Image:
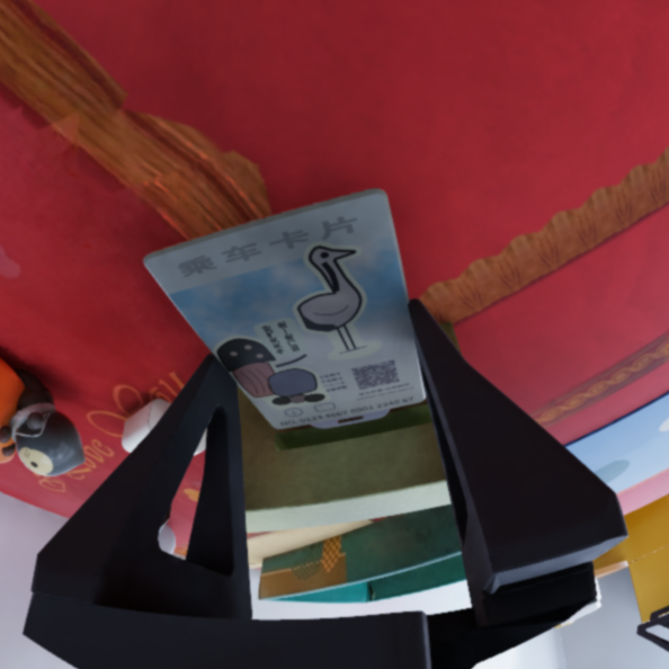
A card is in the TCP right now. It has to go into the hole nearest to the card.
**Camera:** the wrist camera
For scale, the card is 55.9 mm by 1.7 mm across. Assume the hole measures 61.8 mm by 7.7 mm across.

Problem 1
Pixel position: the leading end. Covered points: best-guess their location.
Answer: (352, 423)
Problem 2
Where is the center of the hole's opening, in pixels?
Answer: (354, 428)
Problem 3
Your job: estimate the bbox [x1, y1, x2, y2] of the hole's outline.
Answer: [274, 402, 439, 451]
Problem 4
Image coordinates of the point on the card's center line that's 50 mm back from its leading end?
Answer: (314, 347)
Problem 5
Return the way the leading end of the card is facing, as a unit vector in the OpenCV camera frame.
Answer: [0.30, 0.63, 0.71]
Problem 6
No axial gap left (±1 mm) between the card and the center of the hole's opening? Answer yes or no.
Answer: Yes
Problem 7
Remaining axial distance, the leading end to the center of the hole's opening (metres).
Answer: 0.0003 m
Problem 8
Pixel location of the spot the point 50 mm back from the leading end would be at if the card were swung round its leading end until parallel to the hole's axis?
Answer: (315, 342)
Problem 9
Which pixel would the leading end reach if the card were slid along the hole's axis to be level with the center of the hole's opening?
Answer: (352, 423)
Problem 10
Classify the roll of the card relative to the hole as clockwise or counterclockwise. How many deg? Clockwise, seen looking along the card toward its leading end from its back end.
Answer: 0°
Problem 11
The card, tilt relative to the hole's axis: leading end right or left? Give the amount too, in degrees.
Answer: Right, 1°
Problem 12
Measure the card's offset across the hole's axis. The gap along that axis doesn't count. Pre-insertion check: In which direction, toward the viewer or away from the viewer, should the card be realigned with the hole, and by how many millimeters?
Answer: Toward the viewer, 2.4 mm
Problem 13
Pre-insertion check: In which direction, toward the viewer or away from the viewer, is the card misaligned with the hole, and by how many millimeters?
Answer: Away from the viewer, 2.4 mm
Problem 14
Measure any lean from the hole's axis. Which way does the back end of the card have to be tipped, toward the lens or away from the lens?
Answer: Away from the lens
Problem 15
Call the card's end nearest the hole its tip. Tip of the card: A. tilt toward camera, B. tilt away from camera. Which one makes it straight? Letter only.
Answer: A
